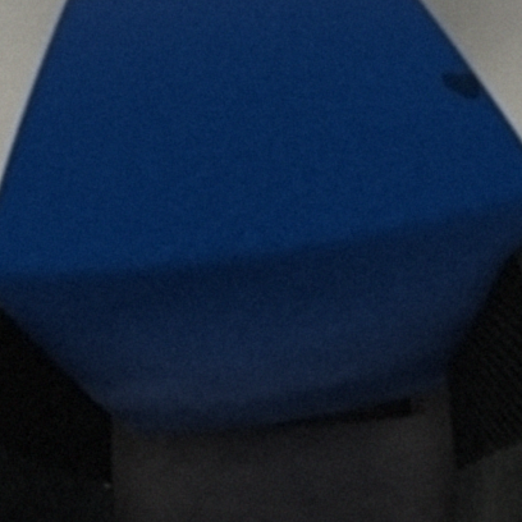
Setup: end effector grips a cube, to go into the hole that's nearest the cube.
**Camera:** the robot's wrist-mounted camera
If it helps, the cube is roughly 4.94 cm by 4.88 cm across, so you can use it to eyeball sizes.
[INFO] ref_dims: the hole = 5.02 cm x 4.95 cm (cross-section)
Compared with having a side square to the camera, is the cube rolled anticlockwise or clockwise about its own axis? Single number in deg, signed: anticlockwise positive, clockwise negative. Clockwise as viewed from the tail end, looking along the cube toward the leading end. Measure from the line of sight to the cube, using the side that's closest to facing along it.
0
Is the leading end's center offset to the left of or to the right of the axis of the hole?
Left
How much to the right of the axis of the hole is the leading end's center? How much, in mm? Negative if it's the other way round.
-2.3
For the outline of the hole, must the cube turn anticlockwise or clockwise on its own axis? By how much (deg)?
Clockwise, 8°
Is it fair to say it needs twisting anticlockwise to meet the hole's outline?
No
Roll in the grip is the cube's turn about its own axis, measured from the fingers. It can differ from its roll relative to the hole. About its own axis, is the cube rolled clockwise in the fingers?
No
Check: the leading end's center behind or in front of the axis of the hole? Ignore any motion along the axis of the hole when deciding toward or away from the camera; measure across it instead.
In front
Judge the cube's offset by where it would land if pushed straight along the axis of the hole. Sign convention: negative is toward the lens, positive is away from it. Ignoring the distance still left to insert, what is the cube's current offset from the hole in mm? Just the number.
-5.1
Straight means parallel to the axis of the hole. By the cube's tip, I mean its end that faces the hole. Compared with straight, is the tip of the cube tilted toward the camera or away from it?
The tip is tilted 6° away from the camera.
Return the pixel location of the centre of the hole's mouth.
[287, 313]
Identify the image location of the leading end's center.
[271, 289]
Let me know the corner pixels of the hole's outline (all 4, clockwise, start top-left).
[184, 228], [390, 218], [427, 413], [149, 420]
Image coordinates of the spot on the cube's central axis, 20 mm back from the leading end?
[261, 223]
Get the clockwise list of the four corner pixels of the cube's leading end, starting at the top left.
[139, 201], [370, 168], [448, 386], [136, 436]
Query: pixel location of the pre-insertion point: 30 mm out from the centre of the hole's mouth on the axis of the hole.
[276, 214]
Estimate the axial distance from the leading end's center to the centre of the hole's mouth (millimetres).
16.1 mm
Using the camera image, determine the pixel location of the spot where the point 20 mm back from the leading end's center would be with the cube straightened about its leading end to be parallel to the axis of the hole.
[261, 212]
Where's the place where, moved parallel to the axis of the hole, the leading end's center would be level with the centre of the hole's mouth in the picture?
[278, 335]
